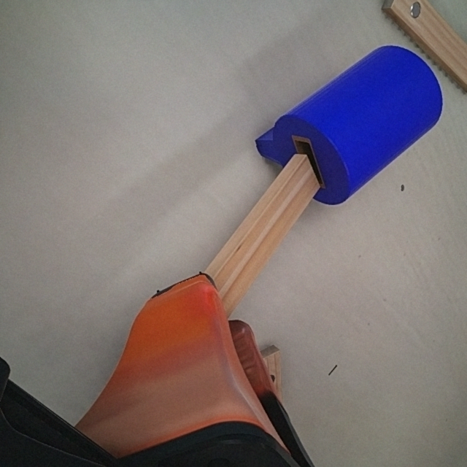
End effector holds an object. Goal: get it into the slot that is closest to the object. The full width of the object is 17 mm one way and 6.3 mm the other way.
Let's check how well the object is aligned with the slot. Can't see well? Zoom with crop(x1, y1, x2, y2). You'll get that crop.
crop(160, 110, 340, 290)
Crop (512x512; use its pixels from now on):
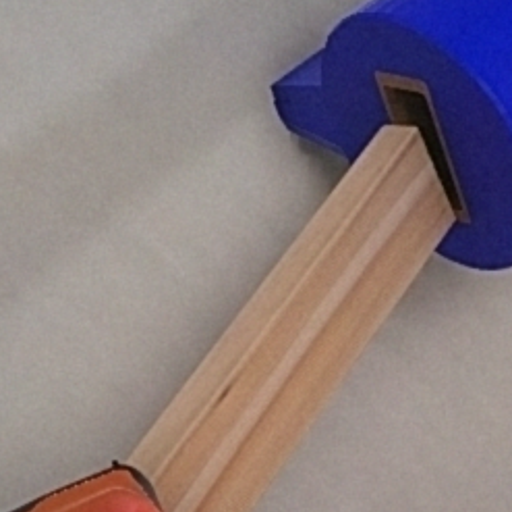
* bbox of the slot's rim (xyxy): [382, 84, 463, 211]

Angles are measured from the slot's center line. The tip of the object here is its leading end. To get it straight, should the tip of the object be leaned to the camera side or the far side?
Lean it 8° to the camera side.
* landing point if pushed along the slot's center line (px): [428, 165]
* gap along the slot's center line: 1.6 mm
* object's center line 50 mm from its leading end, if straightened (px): [153, 381]
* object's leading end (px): [420, 171]

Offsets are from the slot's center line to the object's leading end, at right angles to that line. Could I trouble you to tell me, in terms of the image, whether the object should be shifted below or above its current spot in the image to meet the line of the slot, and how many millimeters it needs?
Above, 2.4 mm
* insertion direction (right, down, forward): [0.75, -0.59, 0.31]

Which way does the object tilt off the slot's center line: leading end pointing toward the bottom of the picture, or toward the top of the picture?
up

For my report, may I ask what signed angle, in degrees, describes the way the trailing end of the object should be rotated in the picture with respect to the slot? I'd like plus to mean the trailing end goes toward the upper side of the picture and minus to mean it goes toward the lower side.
+13°
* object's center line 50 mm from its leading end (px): [229, 433]
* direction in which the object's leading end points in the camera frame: [0.55, -0.72, 0.43]
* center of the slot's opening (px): [423, 148]

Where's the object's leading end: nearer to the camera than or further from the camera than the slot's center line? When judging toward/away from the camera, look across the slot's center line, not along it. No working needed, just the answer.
further
